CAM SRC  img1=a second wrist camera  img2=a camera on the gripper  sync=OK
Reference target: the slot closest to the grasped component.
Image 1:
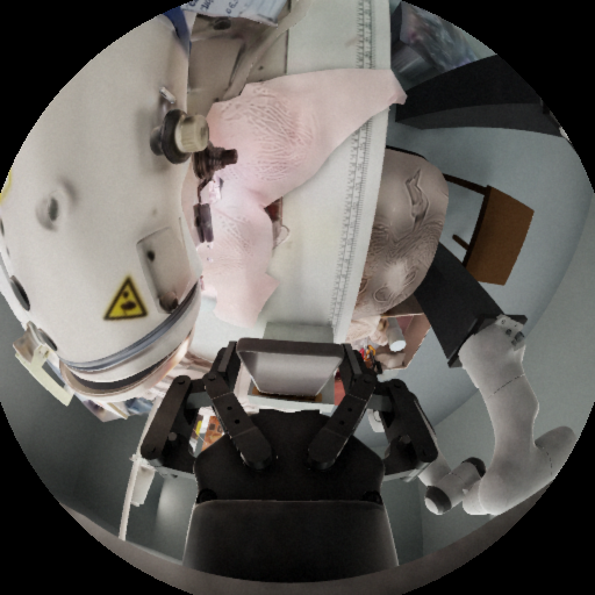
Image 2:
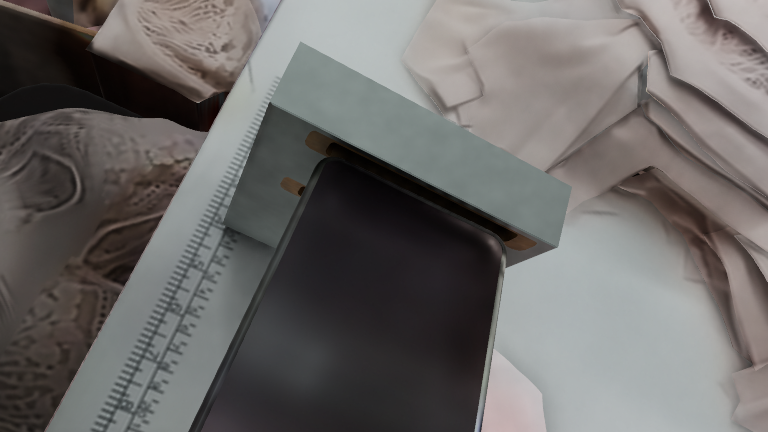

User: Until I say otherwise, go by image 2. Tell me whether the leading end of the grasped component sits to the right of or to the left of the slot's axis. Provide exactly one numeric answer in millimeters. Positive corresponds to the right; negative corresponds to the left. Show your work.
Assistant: Leading end at (414, 201), slot at (423, 195)
Gap along the axis ≈ 1.9 mm
Pushed straight in, it lands at (416, 197)
Its miss has a component of 5.6 px to the left
Scale that way ≈ 2.74 px/mm
Offset = 5.6 / 2.74 = 2.0 mm
Answer: -2.0
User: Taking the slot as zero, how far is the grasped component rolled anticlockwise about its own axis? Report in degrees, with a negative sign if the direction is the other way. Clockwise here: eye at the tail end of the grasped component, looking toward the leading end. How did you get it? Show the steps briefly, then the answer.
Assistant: Across its leading end, its midline runs from (329, 160) to (496, 241)
Matched to the slot, that would run from (331, 156) to (493, 244)
So it's rolled about 3° anticlockwise
Answer: 3
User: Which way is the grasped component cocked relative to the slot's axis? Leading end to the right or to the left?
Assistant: left
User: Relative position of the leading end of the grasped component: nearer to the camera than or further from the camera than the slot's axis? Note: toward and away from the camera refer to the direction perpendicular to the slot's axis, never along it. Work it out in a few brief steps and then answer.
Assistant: Image 2: leading end at (414, 201), slot at (423, 195)
Image 1: leading end at (288, 391), slot at (287, 394)
Let g be the gap along the axis, d the offset away from image 2's camera, and s the offset to the right in image 2
s ≈ -2.0 mm
In image 2 it looks 3.3 mm out along the axis: 0.89 g + 0.45 d = 3.3
In image 1 it looks 4.3 mm out along the axis: 0.45 g + 0.88 d - 0.13 s = 4.3
Solving: g = 1.9 mm, d = 3.6 mm
Answer: further
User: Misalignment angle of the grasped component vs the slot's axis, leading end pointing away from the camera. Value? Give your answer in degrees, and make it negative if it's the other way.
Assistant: 16
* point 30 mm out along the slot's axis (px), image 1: (287, 383)
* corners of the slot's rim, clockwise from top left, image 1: (259, 387), (316, 393), (316, 400), (257, 394)
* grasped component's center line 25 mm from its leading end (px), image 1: (288, 387)
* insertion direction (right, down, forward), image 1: [-0.03, 0.79, 0.61]
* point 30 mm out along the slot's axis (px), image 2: (397, 268)
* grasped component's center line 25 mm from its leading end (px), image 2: (399, 253)
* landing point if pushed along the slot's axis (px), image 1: (288, 391)
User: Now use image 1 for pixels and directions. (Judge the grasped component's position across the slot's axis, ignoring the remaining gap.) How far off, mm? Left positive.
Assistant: -1.5 mm
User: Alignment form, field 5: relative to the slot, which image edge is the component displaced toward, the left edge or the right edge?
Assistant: Right edge
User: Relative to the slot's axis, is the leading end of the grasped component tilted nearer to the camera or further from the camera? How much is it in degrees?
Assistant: 17° further
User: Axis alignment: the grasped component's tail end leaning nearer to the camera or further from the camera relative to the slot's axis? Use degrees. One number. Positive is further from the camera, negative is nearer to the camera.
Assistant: -17
